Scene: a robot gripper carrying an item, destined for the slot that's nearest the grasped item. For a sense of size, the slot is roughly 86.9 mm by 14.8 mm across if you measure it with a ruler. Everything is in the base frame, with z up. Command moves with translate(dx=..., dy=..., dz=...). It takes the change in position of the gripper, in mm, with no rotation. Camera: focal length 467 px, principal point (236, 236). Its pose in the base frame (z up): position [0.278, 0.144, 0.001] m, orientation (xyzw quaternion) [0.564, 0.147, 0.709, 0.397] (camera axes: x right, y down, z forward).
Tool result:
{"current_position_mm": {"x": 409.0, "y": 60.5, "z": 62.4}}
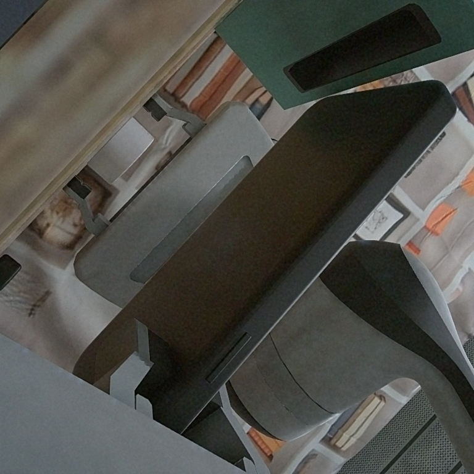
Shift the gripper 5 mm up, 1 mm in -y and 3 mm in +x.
translate(dx=3.0, dy=-1.0, dz=5.0)
